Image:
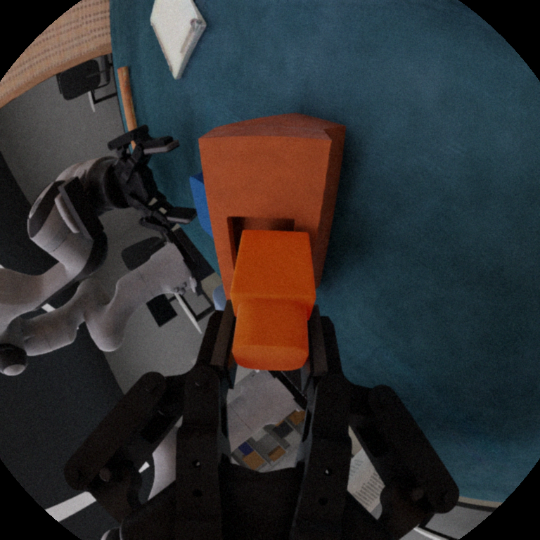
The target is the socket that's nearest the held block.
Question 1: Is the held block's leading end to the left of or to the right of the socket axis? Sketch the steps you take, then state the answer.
Leading end at [273, 273], socket at [261, 265]
Gap along the axis ≈ 4.4 mm
Pushed straight in, it lands at [274, 268]
Its miss has a component of 12.6 px to the right
Scale that way ≈ 1.7 px/mm
Offset = 12.6 / 1.7 = 7.4 mm
=> right
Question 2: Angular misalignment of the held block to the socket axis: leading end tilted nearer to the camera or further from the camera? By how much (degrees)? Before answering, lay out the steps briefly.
If it were straight, the held block would be seen about 47° from end-on
It's seen about 49° from end-on
Its back end leans 49 - 47 = 2° further from the camera, so its leading end points nearer to the camera
=> 2° nearer
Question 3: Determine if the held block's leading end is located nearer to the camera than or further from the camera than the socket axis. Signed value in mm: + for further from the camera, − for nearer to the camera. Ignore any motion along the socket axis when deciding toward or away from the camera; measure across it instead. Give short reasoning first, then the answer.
Leading end at [273, 273], socket at [261, 265]
Gap along the axis ≈ 4.4 mm
Pushed straight in, it lands at [274, 268]
Its miss has a component of 2.1 px further from the camera
Scale that way ≈ 1.2 px/mm
Offset = 2.1 / 1.2 = 1.8 mm
=> 1.8
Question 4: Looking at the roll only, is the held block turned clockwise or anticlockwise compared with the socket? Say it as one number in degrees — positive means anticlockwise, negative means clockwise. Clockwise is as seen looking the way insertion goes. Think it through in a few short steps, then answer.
Across its leading end, its midline runs from [246, 272] to [301, 275]
Matched to the socket, that would run from [246, 272] to [301, 274]
So it's rolled about 1° clockwise
=> -1
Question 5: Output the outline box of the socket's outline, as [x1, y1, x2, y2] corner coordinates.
[226, 216, 296, 300]
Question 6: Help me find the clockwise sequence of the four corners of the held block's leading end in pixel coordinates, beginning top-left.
[242, 229], [309, 232], [295, 305], [249, 303]
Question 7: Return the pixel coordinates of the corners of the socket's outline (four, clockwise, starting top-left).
[226, 216], [296, 219], [287, 300], [238, 297]
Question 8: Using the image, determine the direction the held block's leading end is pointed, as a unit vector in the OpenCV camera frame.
[0.04, -0.74, 0.67]
